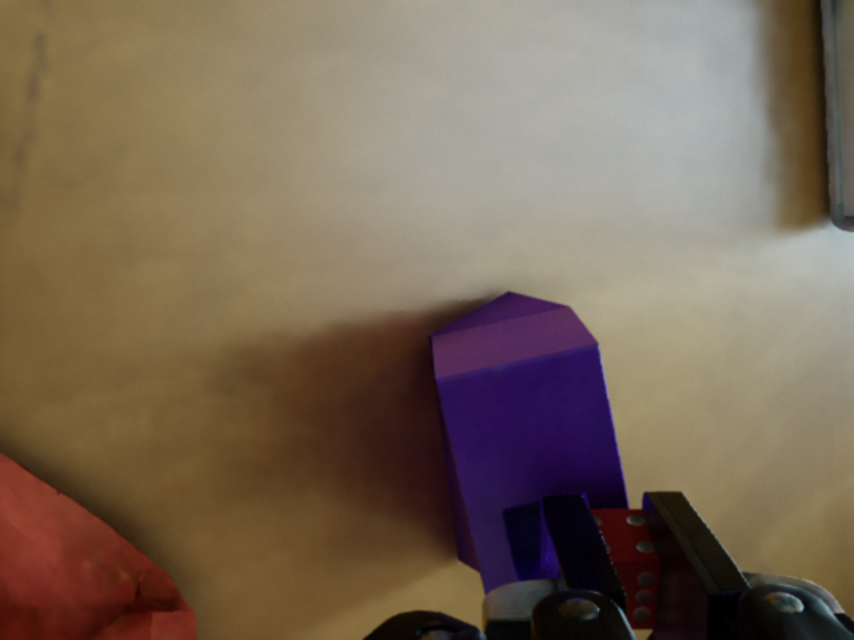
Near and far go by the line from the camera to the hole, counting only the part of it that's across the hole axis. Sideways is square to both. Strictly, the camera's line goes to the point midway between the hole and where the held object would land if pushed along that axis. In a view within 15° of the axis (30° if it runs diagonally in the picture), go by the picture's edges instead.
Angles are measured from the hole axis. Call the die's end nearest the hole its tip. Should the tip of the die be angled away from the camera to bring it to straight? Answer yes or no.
yes
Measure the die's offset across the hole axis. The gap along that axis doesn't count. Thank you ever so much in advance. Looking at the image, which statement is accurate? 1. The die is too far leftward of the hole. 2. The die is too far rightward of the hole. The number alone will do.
2
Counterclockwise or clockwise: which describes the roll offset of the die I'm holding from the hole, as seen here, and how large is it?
Clockwise, 12.9°.
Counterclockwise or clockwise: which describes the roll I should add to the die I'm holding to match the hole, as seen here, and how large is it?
Counterclockwise, 12.9°.
